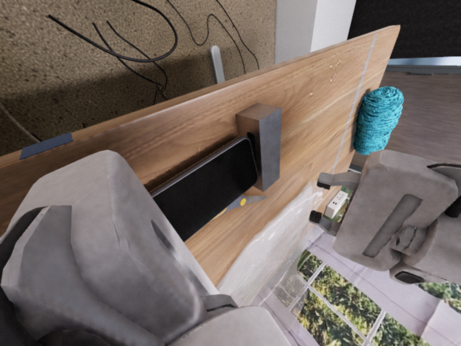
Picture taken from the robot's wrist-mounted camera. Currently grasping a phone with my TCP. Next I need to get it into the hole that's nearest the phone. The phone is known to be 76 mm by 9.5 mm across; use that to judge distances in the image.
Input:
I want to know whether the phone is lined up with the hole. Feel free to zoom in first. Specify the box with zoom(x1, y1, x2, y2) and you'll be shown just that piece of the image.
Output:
zoom(160, 110, 310, 260)
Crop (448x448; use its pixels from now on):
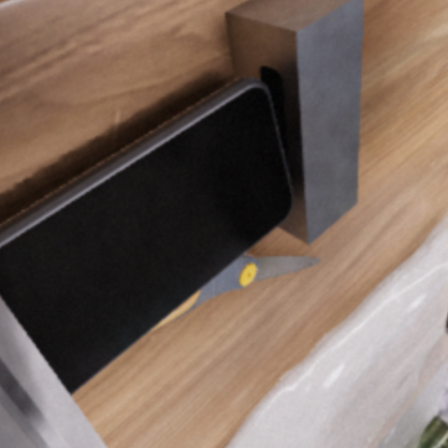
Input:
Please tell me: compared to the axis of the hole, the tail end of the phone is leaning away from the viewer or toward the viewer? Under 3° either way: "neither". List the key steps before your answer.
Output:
If it were straight, the phone would be seen about 55° from end-on
It's seen about 56° from end-on
Its tail end leans 56 - 55 = 1° away from the viewer, so its leading end points toward the viewer
Final answer: neither
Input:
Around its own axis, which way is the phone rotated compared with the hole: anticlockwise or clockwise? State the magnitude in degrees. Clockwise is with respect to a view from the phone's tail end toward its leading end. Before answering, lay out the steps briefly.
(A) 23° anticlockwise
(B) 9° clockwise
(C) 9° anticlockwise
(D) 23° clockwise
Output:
Across its leading end, its midline runs from [262, 81] to [290, 198]
Matched to the hole, that would run from [271, 83] to [283, 194]
So it's rolled about 9° anticlockwise
Final answer: C
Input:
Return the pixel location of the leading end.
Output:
[277, 144]
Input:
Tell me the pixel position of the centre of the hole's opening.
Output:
[277, 144]
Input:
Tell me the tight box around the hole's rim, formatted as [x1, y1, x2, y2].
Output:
[260, 66, 292, 208]
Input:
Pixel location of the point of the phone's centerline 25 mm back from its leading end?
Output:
[238, 172]
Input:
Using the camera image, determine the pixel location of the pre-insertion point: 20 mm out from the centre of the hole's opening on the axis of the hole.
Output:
[246, 165]
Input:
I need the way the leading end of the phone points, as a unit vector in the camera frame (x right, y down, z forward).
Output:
[0.74, -0.53, 0.42]
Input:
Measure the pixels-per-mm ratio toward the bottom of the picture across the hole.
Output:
2.2
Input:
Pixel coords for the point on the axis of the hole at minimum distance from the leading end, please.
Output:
[274, 146]
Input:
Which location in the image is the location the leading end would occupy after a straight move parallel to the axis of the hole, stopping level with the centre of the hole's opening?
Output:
[280, 142]
